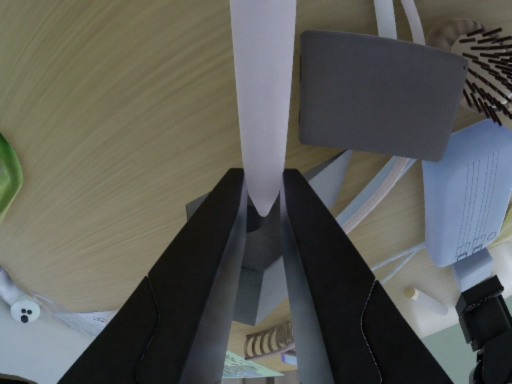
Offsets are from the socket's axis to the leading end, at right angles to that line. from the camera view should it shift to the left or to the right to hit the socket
to the left

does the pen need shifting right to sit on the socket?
no

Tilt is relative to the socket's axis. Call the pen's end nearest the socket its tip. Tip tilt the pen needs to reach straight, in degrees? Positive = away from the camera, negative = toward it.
-15°

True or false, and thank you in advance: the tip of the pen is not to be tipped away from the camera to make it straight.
True

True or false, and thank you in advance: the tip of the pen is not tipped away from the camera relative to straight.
False

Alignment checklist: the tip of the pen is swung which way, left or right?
right

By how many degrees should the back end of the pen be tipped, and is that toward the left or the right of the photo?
4°, toward the right.

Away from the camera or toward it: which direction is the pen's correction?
Toward the camera.
